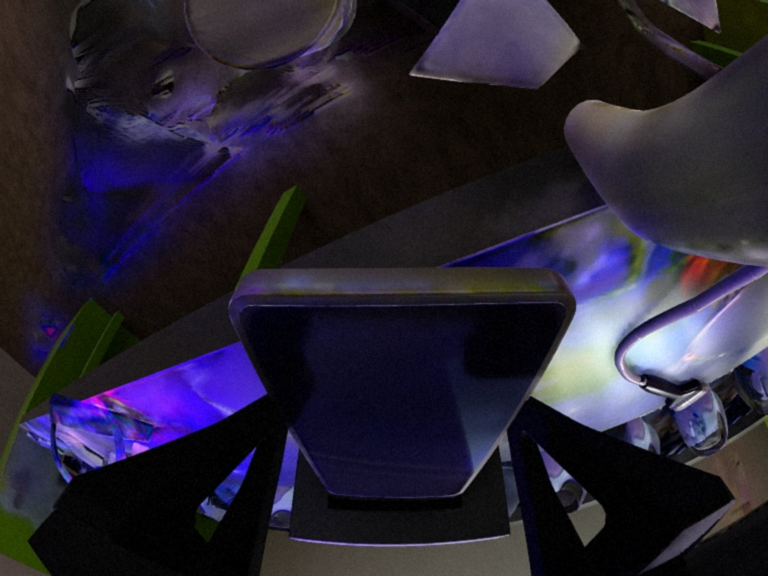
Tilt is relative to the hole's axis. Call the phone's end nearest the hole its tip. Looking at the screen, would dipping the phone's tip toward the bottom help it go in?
No
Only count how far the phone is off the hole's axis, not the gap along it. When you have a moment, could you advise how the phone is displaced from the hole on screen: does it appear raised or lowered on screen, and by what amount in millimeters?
Raised, 7.4 mm
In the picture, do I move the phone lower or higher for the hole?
Move it lower in the picture.
